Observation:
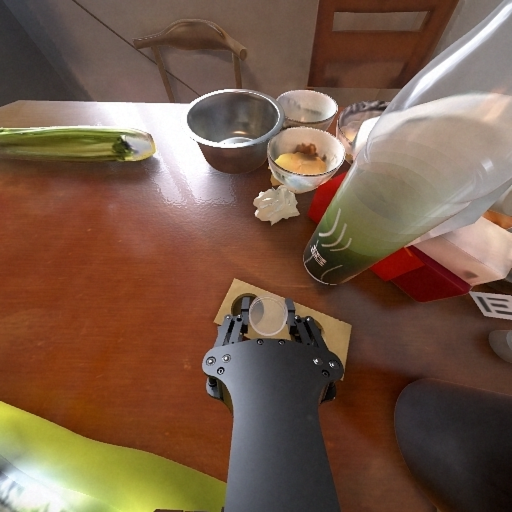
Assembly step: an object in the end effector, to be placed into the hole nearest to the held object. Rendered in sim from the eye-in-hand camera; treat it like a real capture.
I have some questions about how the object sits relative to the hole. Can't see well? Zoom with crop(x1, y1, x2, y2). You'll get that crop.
crop(200, 270, 320, 390)
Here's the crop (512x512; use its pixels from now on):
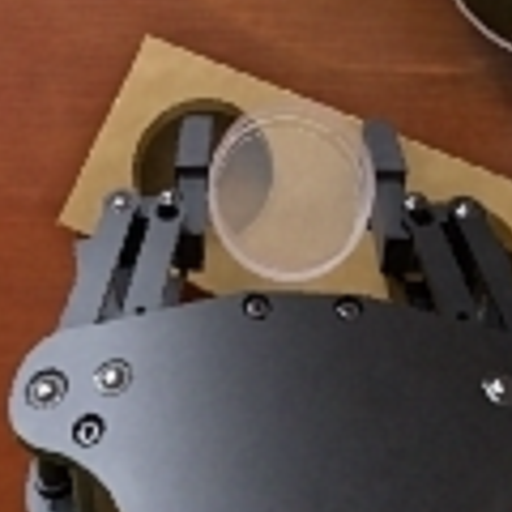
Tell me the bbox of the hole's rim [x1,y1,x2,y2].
[131, 98, 273, 245]
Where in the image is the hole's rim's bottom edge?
(201, 245)
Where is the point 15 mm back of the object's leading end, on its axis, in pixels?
(290, 185)
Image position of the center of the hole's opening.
(202, 168)
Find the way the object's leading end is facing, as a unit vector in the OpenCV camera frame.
[-0.01, 0.51, 0.86]
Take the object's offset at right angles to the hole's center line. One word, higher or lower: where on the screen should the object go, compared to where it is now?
higher
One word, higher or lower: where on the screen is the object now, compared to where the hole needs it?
lower
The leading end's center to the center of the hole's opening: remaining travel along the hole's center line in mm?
Can't tell exactly when looking along the axis: probably 2 to 24 mm. A side view would settle it.
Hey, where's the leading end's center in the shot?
(286, 199)
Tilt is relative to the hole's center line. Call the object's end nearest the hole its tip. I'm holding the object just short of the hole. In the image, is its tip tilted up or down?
Down
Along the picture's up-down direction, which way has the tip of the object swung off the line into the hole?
Downward
